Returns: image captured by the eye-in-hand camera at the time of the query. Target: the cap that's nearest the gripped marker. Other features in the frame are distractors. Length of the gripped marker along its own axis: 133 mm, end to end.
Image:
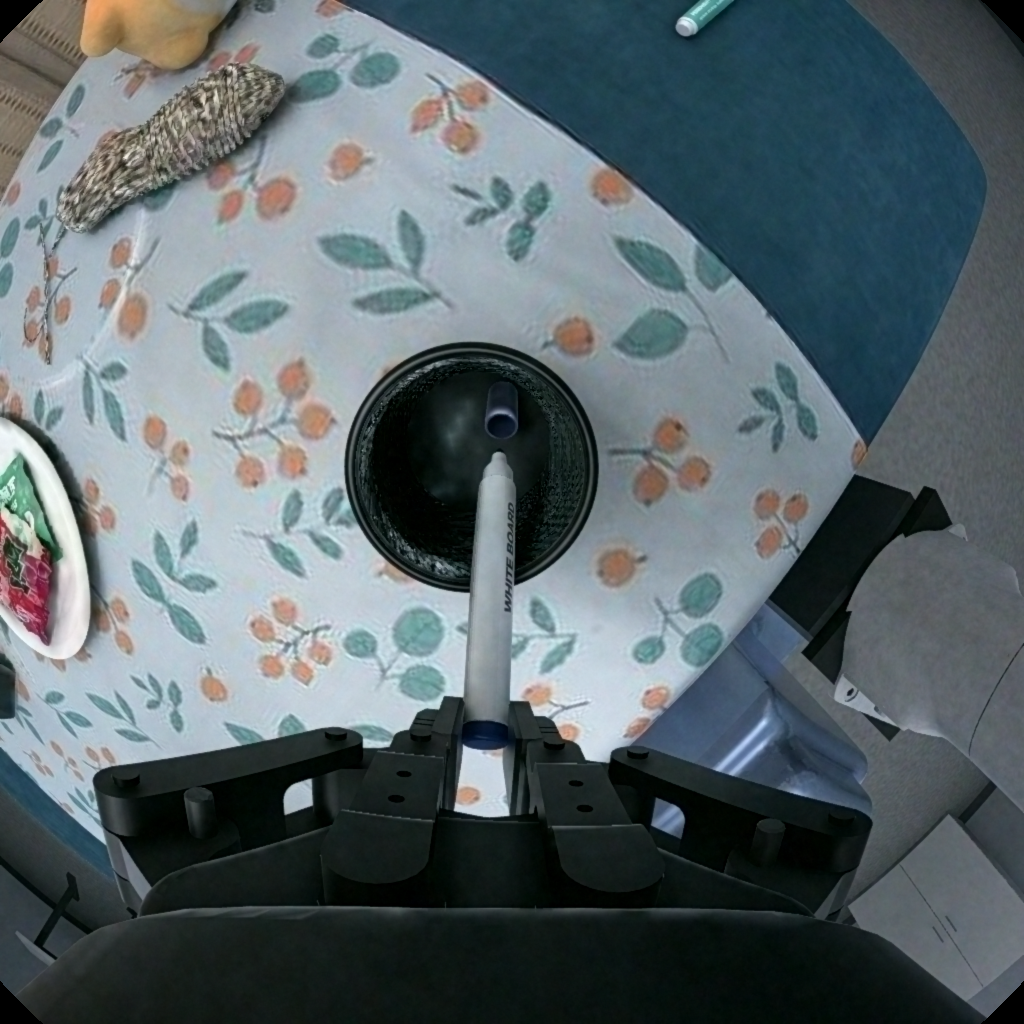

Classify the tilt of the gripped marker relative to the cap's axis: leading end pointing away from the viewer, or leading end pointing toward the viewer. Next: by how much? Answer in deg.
0 deg

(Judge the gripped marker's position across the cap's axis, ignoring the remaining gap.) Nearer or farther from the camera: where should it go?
nearer

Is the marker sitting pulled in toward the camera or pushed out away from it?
Pushed out away from the camera, 1.8 mm.

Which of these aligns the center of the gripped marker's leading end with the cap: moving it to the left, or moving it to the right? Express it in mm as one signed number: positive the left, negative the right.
-0.3
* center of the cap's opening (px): (501, 426)
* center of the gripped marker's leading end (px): (499, 449)
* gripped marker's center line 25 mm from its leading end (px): (497, 486)
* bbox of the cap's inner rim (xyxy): [487, 415, 515, 437]
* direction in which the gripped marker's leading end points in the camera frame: [0.02, -0.72, 0.69]
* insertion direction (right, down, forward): [0.01, -0.73, 0.69]
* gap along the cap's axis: 15.2 mm
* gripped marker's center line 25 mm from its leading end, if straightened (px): (497, 486)
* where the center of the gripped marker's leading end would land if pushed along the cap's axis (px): (500, 429)
